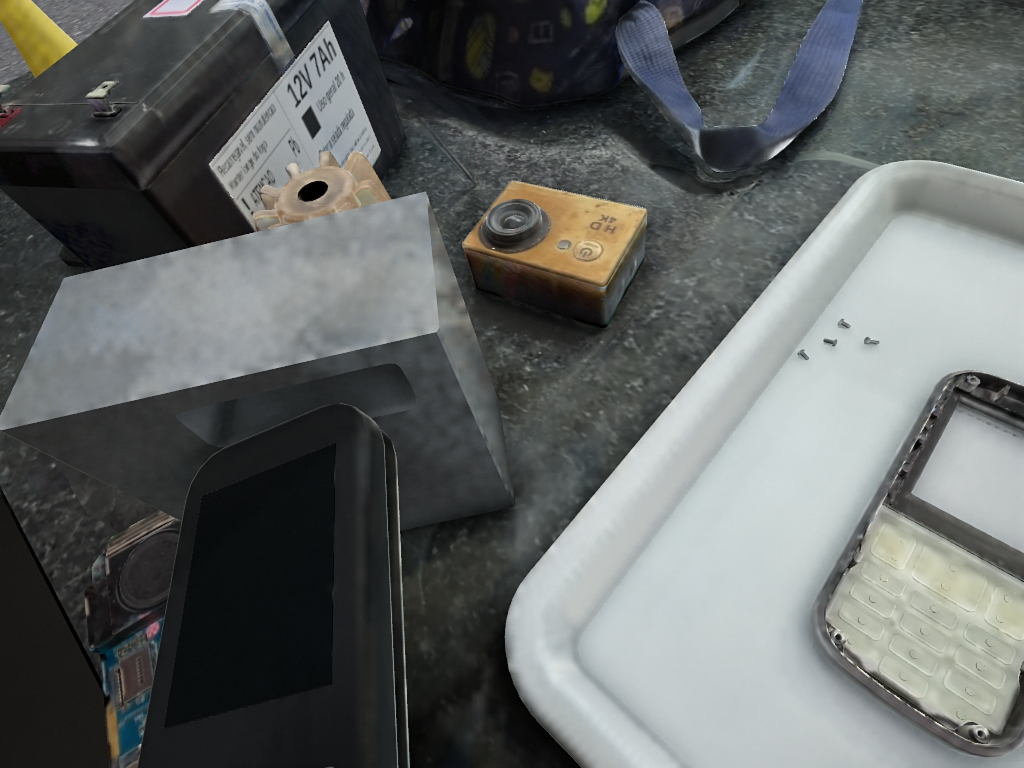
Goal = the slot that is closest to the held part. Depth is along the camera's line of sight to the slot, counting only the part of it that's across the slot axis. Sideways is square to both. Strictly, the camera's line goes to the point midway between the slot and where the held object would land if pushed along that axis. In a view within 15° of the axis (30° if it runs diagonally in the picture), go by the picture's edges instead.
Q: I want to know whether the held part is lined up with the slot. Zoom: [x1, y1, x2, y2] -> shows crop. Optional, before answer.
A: [0, 148, 620, 768]
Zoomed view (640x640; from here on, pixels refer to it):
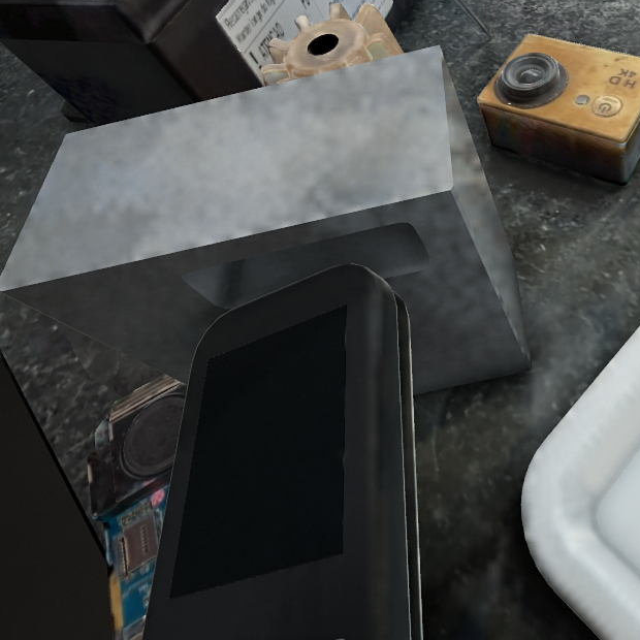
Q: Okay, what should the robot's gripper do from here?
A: Turn the held part 13° clockwise, as seen from its back end. Move the held part 7.0 mm towards the camera. Then push it straight in.
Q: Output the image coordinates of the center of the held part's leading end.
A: (304, 298)
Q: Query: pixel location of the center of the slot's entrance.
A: (310, 269)
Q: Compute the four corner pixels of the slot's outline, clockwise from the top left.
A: (171, 273), (410, 220), (437, 267), (226, 313)
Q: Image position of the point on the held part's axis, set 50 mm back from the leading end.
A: (284, 575)
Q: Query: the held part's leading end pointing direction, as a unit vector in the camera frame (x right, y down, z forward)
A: [-0.17, -0.81, 0.56]
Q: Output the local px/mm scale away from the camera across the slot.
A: 2.7
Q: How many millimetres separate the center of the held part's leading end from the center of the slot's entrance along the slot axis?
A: 2.7 mm
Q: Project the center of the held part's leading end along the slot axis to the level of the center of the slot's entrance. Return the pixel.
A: (305, 287)
